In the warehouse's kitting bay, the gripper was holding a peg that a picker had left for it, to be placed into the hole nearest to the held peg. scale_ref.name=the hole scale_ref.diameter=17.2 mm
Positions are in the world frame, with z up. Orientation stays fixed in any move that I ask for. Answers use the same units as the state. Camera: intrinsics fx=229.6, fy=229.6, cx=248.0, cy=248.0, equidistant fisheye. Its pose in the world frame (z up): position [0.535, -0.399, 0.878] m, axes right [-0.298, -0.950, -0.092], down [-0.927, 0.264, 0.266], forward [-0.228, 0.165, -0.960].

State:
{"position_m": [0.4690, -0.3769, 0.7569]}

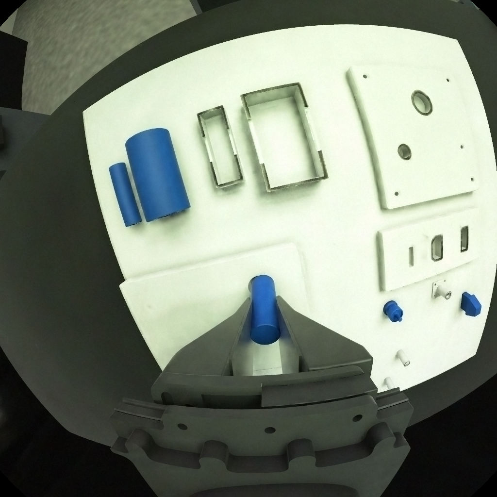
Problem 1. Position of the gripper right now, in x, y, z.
[0.4690, -0.3769, 0.7569]
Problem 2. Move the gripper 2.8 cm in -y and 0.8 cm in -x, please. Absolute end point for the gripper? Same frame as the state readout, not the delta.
[0.4610, -0.4049, 0.7569]
